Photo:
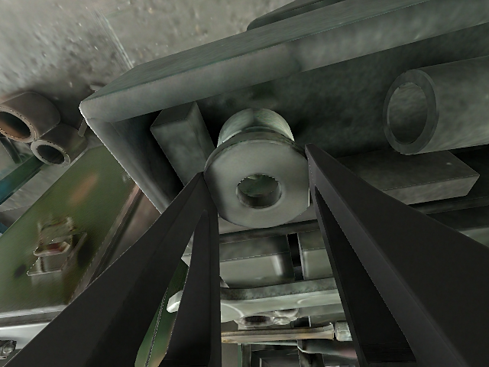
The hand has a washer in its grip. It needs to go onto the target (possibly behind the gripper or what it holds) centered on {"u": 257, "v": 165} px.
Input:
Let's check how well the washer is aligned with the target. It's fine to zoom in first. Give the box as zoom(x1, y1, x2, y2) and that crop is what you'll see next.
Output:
zoom(170, 90, 340, 260)
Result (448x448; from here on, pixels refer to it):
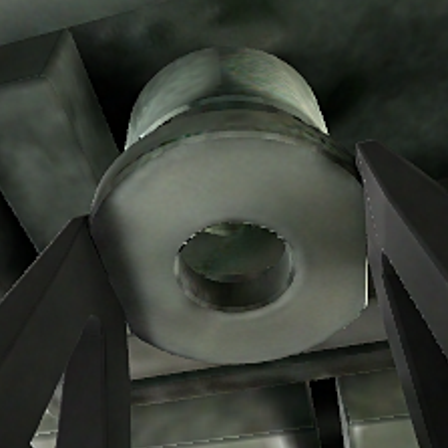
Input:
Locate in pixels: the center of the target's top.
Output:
[229, 199]
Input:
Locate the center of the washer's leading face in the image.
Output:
[232, 241]
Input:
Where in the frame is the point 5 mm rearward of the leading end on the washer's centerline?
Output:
[233, 261]
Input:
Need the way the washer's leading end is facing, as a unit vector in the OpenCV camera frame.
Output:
[0.02, -0.64, 0.77]
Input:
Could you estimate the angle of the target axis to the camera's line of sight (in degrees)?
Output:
38°
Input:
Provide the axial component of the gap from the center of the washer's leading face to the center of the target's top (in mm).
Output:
13.5 mm
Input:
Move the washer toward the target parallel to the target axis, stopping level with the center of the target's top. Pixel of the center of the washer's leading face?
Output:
[228, 190]
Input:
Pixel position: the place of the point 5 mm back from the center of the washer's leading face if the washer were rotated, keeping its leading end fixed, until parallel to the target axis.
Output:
[234, 262]
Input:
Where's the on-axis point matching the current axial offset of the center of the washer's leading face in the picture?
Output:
[234, 249]
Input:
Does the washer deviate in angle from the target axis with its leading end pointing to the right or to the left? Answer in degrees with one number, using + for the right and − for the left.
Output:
1
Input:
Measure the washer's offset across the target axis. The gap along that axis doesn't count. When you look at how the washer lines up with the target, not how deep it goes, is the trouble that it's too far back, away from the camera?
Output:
No
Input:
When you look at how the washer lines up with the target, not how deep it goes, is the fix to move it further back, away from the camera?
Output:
Yes
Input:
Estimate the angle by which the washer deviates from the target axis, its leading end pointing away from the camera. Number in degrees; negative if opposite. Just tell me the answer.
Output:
3
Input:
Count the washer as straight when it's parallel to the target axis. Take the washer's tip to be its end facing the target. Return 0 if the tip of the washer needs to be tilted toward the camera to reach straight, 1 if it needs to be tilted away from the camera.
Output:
0
